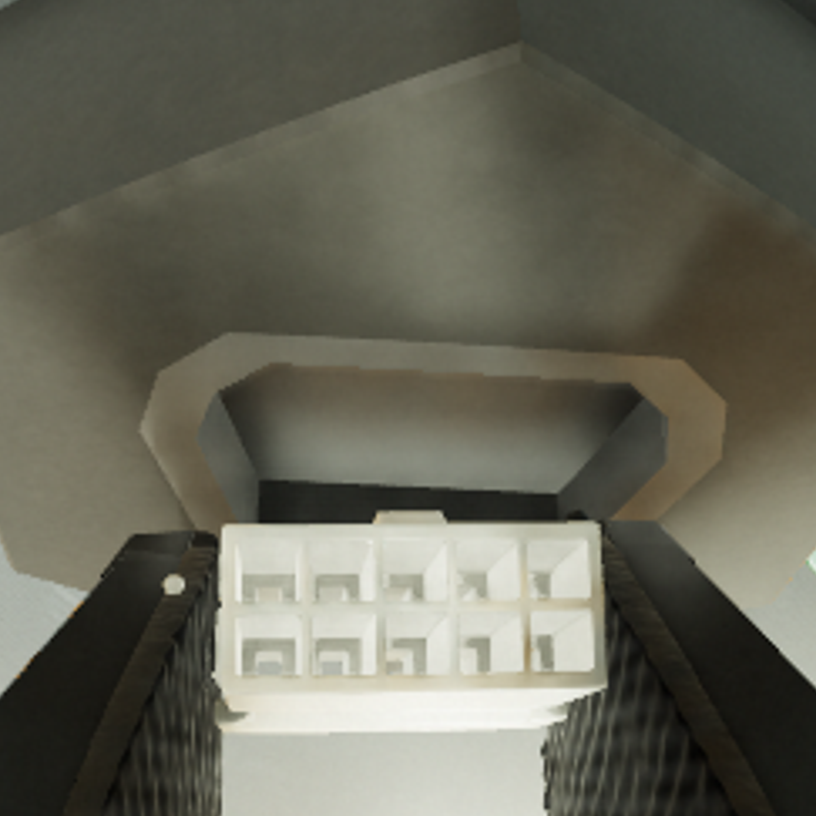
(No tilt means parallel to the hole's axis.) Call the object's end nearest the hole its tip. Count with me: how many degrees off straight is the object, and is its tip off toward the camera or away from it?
15.5 degrees, toward the camera.
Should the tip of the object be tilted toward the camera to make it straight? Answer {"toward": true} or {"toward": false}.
{"toward": false}
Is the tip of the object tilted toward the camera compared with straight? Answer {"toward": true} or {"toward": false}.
{"toward": true}
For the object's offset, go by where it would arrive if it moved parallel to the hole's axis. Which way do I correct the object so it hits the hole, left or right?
right
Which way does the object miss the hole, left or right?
left
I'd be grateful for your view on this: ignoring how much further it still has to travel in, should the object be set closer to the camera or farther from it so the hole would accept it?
farther
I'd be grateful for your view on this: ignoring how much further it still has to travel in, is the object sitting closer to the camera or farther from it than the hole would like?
closer
